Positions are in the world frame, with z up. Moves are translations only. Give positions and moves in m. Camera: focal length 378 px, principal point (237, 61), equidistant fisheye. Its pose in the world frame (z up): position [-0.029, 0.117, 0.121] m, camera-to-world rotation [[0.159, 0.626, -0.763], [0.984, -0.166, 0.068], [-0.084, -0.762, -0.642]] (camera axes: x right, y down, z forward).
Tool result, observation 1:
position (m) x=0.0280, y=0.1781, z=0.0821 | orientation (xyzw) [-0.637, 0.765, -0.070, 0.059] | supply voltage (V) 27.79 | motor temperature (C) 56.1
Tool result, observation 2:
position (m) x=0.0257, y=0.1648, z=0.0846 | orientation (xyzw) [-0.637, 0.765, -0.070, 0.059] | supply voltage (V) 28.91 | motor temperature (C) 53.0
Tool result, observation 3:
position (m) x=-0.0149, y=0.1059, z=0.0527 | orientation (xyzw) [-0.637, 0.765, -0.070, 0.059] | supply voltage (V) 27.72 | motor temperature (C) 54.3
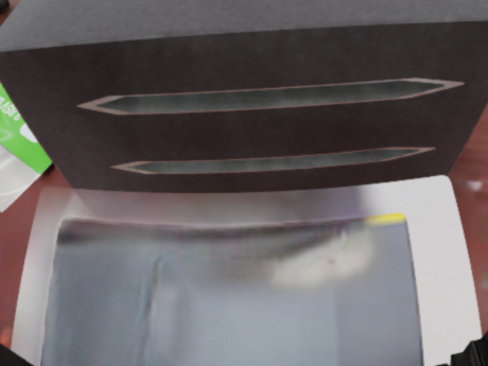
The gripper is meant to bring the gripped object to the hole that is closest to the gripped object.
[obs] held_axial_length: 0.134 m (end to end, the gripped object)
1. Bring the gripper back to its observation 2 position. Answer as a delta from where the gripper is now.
x=0.0406, y=0.0589, z=0.0319

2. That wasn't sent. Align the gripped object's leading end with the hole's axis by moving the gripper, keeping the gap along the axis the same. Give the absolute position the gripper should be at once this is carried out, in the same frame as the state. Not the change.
x=-0.0135, y=0.1141, z=0.0524
